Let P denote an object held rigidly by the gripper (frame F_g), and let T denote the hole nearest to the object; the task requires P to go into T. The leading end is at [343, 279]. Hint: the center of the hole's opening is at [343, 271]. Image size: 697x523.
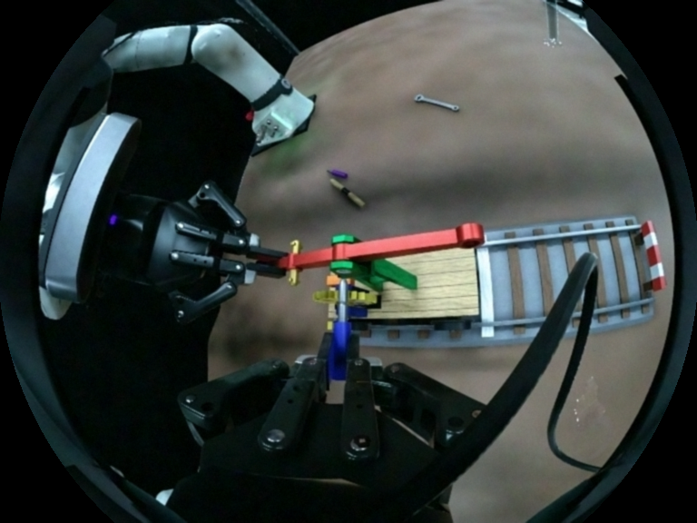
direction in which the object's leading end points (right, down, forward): [0.02, -0.94, 0.35]
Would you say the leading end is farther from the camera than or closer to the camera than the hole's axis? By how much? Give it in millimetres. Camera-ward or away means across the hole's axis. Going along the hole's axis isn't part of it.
Can't tell exactly from this view: somewhere between 12.0 mm closer and 2.0 mm farther. A closer look or another angle would help.
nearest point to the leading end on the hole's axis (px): [343, 282]
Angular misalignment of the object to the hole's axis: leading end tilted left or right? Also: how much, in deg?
left, 1°
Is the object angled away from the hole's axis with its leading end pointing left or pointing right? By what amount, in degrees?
left, 1°
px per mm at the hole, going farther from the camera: 0.3
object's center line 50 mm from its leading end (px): [341, 349]
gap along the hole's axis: 8.3 mm
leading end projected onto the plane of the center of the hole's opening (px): [344, 268]
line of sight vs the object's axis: 74°
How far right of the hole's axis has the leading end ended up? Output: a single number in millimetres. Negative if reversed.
0.2
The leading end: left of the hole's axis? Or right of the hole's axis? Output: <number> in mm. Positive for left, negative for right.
-0.2
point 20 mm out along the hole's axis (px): [342, 297]
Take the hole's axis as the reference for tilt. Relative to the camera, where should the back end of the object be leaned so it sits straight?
Away from the camera
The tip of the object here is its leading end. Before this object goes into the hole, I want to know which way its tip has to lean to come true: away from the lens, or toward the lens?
Toward the lens
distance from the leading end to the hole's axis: 8.5 mm
